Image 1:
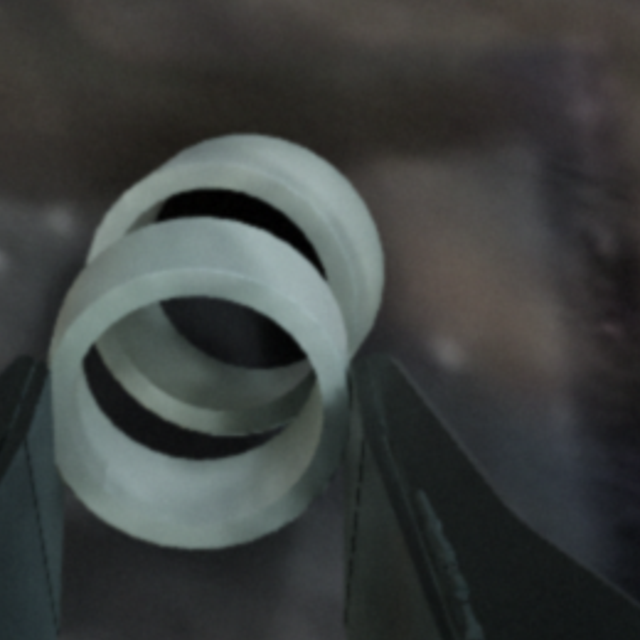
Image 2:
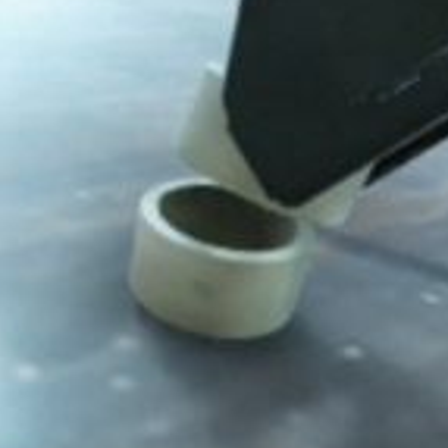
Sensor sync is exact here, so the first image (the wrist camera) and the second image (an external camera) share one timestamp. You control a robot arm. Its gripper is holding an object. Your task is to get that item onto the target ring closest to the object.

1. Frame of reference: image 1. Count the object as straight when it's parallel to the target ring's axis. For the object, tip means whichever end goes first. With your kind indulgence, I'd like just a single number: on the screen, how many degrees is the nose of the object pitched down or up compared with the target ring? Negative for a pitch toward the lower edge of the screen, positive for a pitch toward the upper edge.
+7°

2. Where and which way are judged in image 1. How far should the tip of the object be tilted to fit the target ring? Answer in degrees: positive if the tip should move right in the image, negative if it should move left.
+14°

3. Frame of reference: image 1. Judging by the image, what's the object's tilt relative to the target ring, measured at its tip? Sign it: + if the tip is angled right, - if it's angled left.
-14°

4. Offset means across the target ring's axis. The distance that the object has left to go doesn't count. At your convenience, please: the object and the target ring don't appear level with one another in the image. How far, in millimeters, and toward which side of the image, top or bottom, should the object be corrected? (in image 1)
Toward the top, 2.5 mm

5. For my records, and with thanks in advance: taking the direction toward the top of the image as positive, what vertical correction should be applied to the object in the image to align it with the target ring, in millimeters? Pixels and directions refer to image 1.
+2.5 mm

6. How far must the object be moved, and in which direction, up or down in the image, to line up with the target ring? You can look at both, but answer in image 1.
2.5 mm up
